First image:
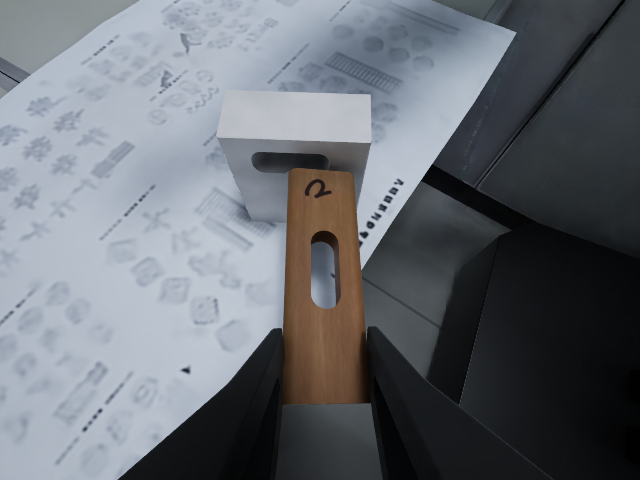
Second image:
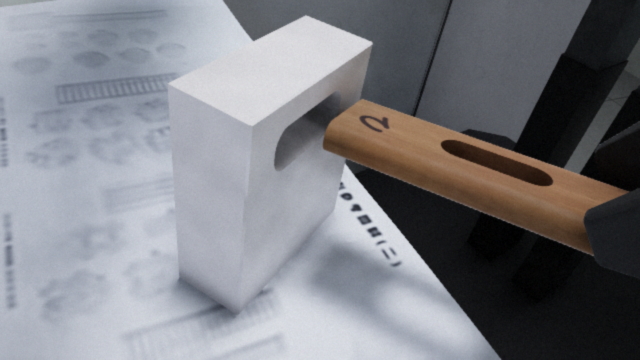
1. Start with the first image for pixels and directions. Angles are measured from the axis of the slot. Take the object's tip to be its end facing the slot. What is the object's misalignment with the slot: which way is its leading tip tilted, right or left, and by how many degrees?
Left, 3 degrees

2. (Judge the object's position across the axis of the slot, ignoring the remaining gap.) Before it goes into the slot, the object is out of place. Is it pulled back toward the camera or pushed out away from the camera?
Pushed out

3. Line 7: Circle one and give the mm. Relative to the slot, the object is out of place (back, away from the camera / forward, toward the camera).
Back, away from the camera, 1.5 mm

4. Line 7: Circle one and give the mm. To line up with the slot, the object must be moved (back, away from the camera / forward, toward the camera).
Forward, toward the camera, 1.5 mm

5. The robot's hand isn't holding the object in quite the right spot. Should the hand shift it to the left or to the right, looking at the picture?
It should shift it to the left.

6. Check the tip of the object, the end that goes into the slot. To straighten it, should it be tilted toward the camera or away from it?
Toward the camera

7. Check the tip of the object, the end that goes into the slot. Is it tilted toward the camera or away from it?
Away from it

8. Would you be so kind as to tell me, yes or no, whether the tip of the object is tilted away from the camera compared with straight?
Yes

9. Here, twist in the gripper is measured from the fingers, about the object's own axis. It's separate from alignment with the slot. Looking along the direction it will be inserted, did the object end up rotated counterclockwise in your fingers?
No

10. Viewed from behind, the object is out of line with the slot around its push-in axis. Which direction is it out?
Clockwise
